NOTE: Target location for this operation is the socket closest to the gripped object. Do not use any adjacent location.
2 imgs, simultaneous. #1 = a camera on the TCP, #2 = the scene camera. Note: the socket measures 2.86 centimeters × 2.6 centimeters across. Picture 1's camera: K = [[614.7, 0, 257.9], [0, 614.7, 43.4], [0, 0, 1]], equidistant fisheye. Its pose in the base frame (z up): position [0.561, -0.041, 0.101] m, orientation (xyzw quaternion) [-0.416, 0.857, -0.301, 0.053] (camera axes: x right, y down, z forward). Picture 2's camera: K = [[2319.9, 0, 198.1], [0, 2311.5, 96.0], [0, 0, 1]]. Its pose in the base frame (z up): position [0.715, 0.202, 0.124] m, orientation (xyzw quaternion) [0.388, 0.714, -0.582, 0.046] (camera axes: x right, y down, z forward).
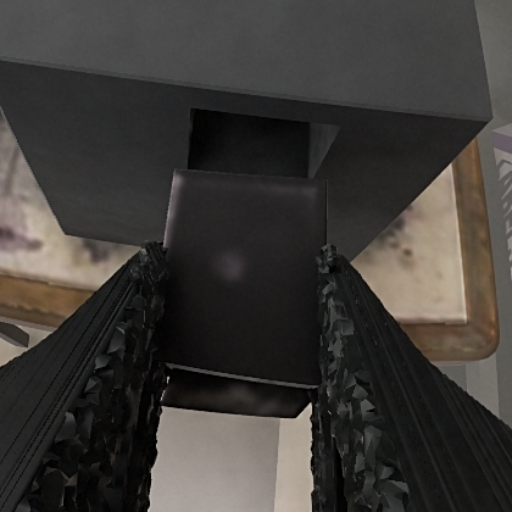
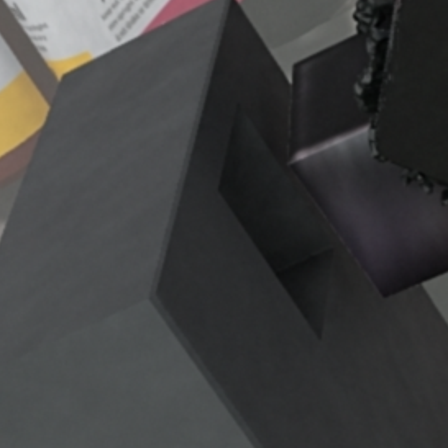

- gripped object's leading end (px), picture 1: [251, 202]
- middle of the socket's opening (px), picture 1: [256, 152]
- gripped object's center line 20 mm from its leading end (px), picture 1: [241, 311]
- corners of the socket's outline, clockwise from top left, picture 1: [190, 107], [341, 125], [308, 186], [186, 172]
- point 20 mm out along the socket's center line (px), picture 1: [248, 253]
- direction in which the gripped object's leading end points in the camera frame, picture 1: [0.08, -0.83, 0.56]
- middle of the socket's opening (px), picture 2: [278, 219]
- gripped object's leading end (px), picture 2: [336, 180]
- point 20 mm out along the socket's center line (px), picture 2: [397, 164]
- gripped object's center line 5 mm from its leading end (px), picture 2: [366, 167]
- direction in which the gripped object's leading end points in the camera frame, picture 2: [-0.85, 0.39, 0.34]
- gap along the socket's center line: 11 mm
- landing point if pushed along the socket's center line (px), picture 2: [271, 210]
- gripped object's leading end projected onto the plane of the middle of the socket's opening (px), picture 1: [256, 147]
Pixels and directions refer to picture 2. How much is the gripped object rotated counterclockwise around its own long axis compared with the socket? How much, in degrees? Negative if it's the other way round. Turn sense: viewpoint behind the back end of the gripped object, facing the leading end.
8
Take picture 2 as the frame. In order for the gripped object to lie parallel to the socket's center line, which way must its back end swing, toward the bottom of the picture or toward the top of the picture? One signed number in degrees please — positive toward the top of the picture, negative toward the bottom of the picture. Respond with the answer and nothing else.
1
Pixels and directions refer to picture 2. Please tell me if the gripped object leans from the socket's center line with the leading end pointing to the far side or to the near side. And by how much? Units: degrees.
0 degrees
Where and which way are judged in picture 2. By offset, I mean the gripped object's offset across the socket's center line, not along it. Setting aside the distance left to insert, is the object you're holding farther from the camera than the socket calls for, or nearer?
Nearer
